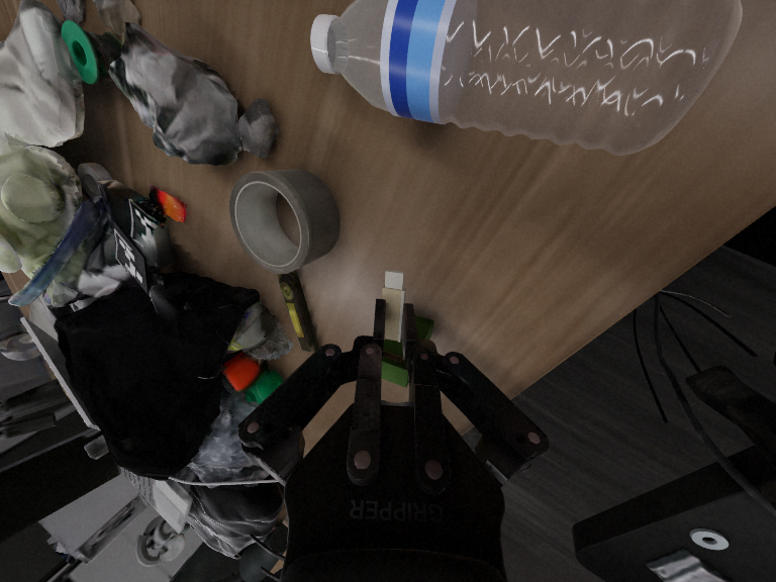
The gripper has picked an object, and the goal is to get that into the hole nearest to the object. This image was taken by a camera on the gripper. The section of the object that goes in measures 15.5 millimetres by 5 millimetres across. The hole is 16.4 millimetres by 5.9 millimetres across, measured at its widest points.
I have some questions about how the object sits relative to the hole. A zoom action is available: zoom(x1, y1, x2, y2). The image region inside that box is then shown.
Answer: zoom(310, 260, 460, 410)
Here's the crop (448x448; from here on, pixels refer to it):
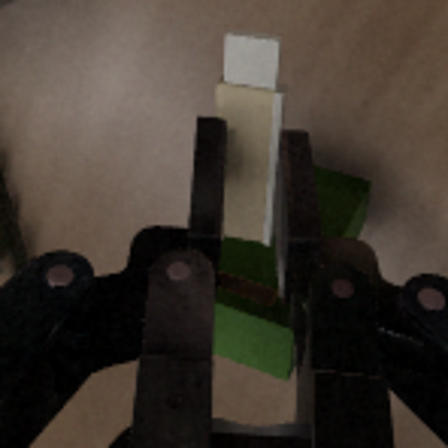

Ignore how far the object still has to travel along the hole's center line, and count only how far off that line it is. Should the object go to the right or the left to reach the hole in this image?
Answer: The right

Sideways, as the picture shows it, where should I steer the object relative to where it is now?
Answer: Further right

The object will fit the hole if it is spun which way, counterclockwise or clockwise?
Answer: clockwise

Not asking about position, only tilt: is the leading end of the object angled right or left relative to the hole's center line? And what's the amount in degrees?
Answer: right, 1°

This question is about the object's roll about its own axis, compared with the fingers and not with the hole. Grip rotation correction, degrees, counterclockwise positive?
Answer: +13°

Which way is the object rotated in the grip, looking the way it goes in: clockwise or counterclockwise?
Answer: clockwise

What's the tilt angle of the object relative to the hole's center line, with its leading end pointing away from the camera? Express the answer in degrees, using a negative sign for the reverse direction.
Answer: 1

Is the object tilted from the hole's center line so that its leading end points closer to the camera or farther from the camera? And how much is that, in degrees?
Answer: farther, 1°

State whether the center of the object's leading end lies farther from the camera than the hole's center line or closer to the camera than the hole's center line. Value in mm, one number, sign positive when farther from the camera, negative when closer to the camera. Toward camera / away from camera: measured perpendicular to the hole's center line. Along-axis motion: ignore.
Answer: -4.1

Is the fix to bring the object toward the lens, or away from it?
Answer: Away from the lens, 4.1 mm.
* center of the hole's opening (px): (244, 287)
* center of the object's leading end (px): (241, 234)
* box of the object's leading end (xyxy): [210, 224, 273, 245]
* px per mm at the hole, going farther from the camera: 2.5
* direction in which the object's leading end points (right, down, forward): [-0.04, 0.87, 0.49]
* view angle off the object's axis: 50°
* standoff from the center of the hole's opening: 21.1 mm
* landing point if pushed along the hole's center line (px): (236, 297)
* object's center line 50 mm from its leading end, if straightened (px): (257, 56)
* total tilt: 2°
